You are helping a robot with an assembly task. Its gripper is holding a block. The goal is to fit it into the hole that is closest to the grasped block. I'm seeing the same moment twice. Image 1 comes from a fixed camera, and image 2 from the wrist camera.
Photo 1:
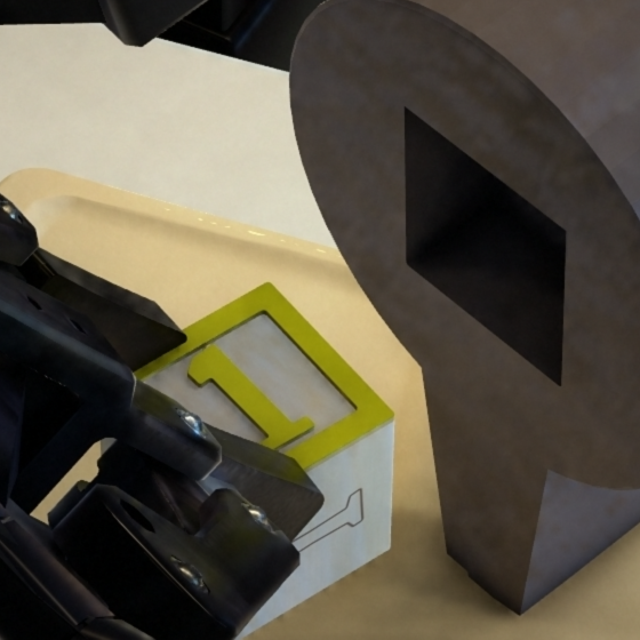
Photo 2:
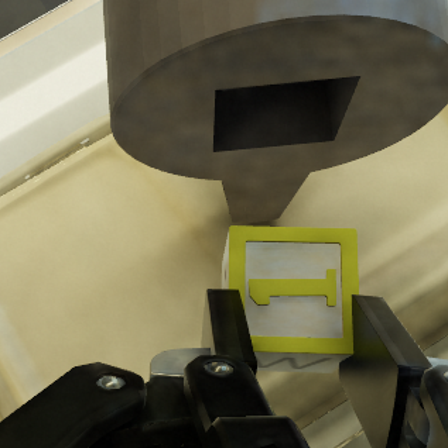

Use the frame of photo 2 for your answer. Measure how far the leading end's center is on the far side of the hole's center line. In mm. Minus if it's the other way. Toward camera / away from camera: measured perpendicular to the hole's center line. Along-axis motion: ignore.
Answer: 13.1

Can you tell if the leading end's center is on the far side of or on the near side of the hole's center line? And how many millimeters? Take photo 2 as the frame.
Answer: far side, 13.1 mm

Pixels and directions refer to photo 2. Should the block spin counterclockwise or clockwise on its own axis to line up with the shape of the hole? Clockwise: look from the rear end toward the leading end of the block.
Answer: counterclockwise

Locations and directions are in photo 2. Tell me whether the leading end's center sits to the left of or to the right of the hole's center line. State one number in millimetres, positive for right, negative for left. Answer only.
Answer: -2.8

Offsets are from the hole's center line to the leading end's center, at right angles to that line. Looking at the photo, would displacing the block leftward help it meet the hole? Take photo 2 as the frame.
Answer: No

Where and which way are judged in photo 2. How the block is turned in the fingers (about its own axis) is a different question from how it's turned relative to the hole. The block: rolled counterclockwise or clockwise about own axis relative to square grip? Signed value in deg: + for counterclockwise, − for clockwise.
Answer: 3

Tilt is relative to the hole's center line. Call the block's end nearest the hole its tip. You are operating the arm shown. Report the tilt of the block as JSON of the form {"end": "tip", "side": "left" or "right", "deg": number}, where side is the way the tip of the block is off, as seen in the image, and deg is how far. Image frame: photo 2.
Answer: {"end": "tip", "side": "right", "deg": 6}

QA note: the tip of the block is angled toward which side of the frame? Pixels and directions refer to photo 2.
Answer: Right

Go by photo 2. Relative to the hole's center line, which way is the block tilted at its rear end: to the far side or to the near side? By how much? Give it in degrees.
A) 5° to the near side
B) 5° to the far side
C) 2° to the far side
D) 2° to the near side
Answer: D
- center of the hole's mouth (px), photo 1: (483, 248)
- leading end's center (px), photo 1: (330, 415)
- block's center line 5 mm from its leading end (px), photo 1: (301, 432)
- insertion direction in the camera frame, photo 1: [0.73, -0.53, 0.42]
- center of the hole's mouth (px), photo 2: (279, 117)
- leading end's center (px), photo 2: (283, 247)
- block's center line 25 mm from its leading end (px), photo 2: (284, 346)
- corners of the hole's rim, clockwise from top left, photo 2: (215, 90), (360, 75), (333, 140), (212, 152)
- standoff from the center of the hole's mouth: 28.5 mm
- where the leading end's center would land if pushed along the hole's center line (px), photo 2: (271, 141)
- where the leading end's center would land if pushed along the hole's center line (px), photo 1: (478, 306)

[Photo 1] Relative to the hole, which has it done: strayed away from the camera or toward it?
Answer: away

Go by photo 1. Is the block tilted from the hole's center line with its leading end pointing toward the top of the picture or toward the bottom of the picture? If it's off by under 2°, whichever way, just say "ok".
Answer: down
